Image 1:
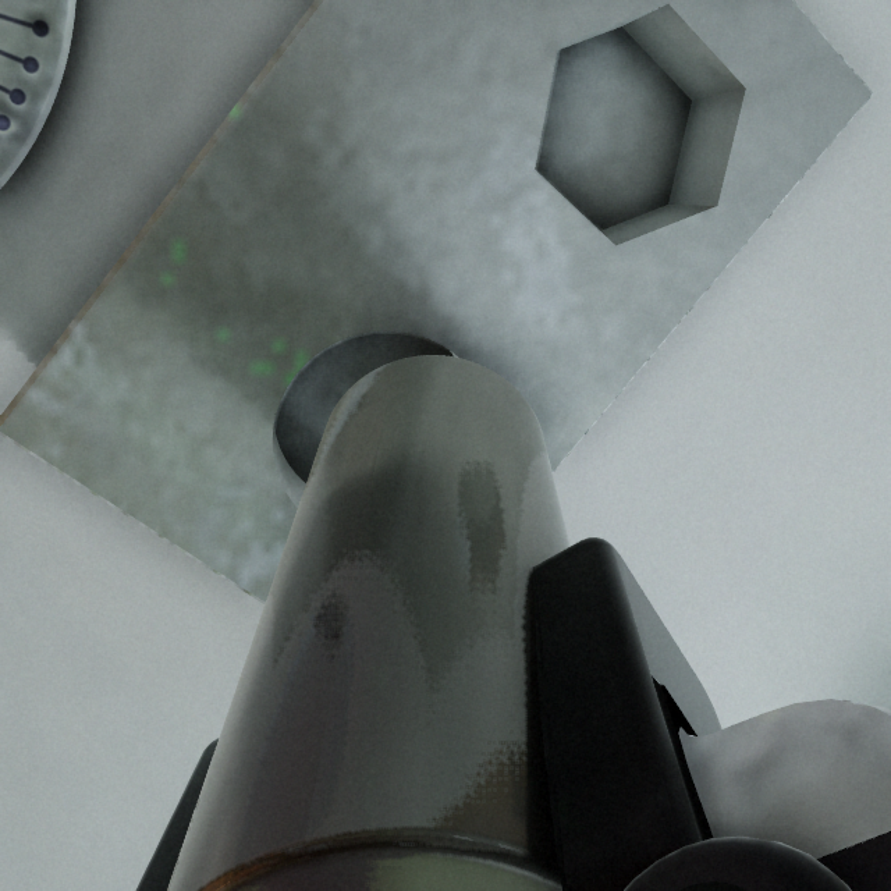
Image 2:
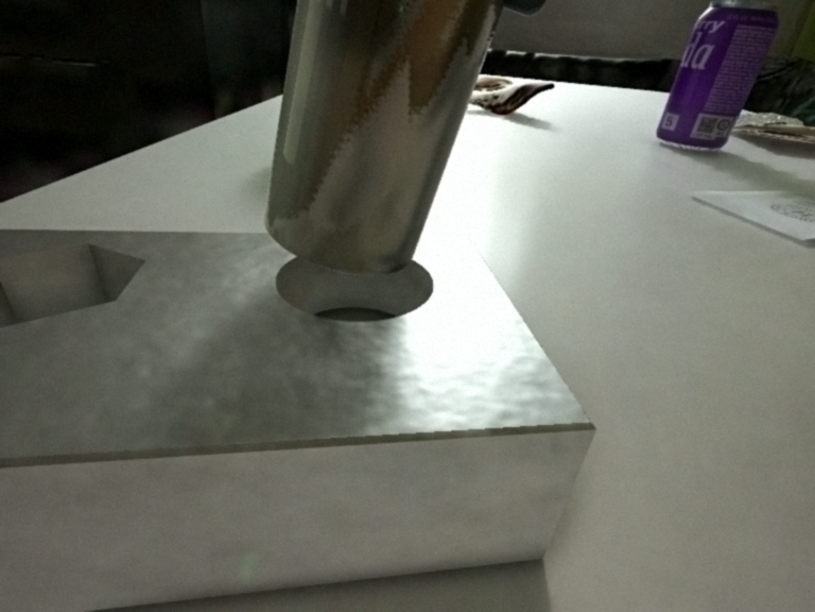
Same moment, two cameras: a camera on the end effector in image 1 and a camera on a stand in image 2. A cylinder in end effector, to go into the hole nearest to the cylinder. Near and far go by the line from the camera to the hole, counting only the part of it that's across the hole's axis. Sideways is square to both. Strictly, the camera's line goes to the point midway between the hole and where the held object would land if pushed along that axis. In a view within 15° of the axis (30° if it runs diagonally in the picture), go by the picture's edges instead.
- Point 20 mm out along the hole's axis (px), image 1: [403, 483]
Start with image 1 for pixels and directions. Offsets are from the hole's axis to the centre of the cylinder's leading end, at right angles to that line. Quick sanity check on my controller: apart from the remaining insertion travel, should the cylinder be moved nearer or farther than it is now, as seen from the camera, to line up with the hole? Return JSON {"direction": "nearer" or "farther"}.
{"direction": "nearer"}
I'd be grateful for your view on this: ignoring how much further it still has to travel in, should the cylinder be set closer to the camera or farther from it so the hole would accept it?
closer
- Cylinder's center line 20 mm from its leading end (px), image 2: [365, 143]
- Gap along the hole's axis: 8 mm
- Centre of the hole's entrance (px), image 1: [385, 441]
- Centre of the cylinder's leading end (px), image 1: [433, 460]
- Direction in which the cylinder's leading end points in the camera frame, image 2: [-0.31, 0.80, 0.51]
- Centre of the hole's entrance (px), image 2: [356, 278]
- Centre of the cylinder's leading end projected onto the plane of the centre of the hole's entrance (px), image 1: [425, 445]
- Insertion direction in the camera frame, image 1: [-0.18, -0.27, 0.95]
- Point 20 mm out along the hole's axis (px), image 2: [358, 186]
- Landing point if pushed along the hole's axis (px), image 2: [340, 267]
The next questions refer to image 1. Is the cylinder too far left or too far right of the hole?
right
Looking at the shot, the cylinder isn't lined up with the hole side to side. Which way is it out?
Right
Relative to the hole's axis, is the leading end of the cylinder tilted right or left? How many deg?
13° right
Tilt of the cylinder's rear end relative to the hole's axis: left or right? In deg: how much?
13° left
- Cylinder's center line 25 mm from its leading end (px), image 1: [429, 549]
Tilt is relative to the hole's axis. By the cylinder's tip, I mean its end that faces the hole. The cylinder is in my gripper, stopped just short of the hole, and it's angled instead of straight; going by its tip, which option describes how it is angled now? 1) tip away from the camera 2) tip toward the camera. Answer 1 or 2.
2
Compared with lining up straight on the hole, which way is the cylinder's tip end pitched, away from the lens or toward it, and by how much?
Toward the lens, 3°
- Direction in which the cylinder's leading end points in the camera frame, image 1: [0.01, -0.40, 0.91]
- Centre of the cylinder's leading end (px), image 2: [340, 235]
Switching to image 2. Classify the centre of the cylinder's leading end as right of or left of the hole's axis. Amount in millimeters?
3 mm left
